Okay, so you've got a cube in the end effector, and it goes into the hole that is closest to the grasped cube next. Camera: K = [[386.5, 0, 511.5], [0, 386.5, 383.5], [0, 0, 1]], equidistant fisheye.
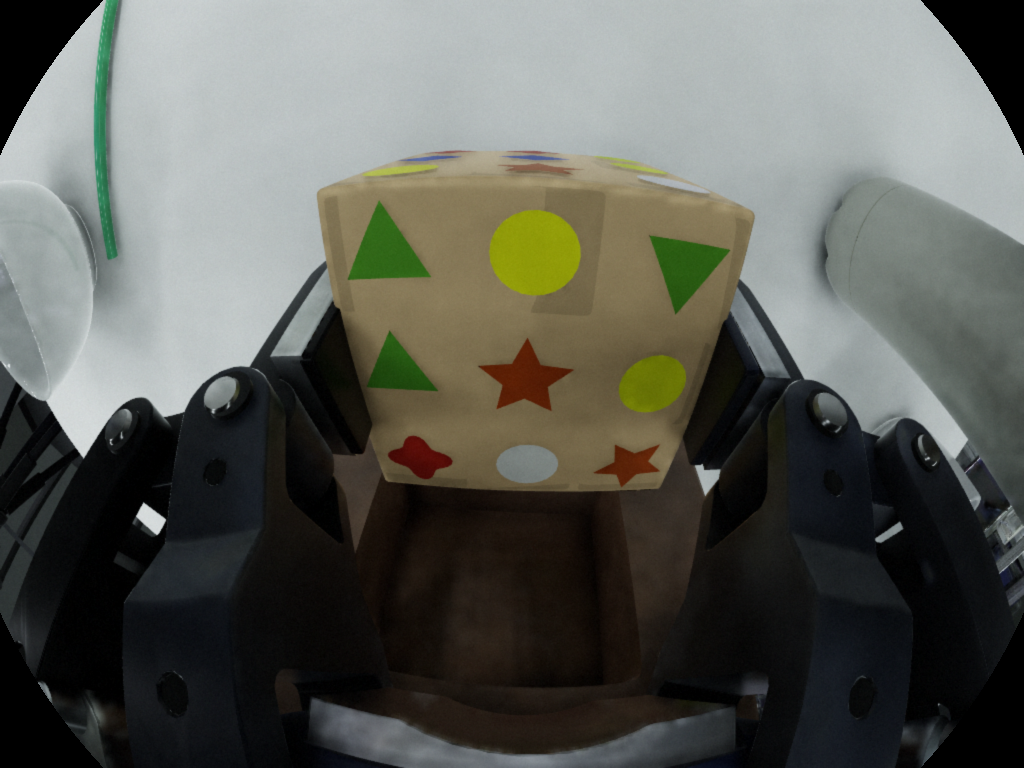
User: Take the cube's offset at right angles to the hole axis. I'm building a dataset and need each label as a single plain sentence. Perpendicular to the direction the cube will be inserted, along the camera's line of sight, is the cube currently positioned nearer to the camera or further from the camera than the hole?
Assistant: It is positioned further from the camera.

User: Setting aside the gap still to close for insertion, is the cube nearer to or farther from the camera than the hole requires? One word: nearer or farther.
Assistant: farther

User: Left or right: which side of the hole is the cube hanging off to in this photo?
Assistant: right

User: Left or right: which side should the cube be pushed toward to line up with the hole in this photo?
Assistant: left
